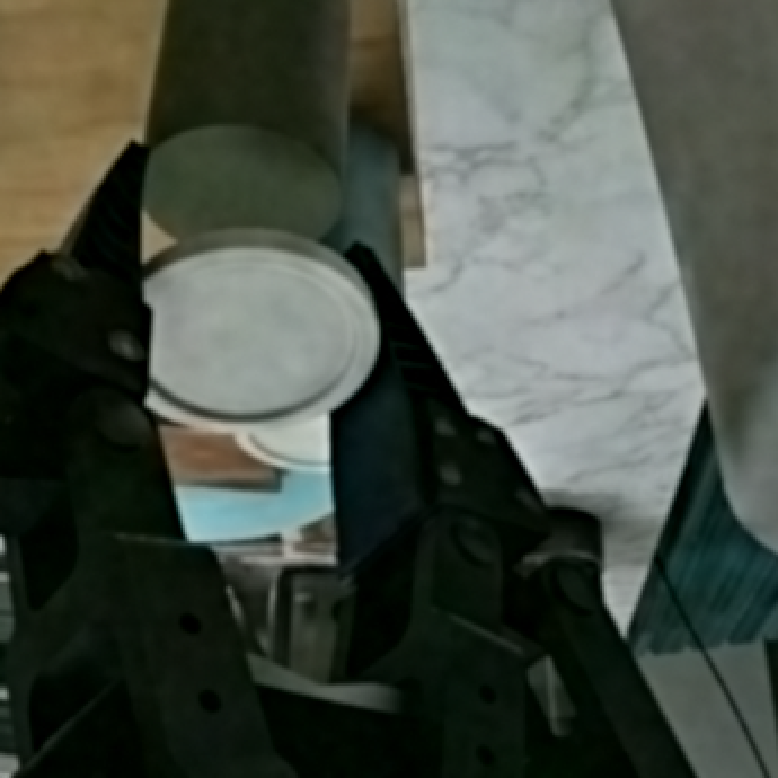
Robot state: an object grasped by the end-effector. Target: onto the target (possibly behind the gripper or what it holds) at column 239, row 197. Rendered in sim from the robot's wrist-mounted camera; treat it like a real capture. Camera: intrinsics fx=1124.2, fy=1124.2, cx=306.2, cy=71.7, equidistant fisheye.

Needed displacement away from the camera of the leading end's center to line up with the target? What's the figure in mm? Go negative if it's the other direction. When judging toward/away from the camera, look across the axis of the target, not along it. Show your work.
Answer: Leading end at [244, 326], target at [239, 197]
Gap along the axis ≈ 32.5 mm
Pushed straight on, it lands at [256, 175]
Its miss has a component of 22.9 px toward the camera
Scale that way ≈ 3.57 px/mm
Offset = 22.9 / 3.57 = 6.4 mm
Answer: +6.4
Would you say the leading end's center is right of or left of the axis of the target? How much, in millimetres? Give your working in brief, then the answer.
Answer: Leading end at [244, 326], target at [239, 197]
Gap along the axis ≈ 32.5 mm
Pushed straight on, it lands at [256, 175]
Its miss has a component of 15.3 px right
Scale that way ≈ 5.5 px/mm
Offset = 15.3 / 5.5 = 2.8 mm
Answer: right, 2.8 mm
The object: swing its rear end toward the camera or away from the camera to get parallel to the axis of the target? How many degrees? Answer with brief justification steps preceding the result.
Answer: If it were straight, the object would be seen about 57° from end-on
It's seen about 44° from end-on
Its rear end leans 57 - 44 = 13° toward the camera, so its leading end points away from the camera
Answer: away, 13°
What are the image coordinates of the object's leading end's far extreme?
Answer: [238, 414]
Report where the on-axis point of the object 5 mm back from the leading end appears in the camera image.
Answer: [245, 348]
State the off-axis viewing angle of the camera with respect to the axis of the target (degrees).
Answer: 50°
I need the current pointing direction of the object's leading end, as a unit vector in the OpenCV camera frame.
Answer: [-0.06, -0.51, 0.86]
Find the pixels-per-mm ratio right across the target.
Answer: 5.4
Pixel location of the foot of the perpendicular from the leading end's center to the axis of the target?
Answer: [225, 346]
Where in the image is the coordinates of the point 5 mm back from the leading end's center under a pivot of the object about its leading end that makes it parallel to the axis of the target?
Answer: [242, 352]
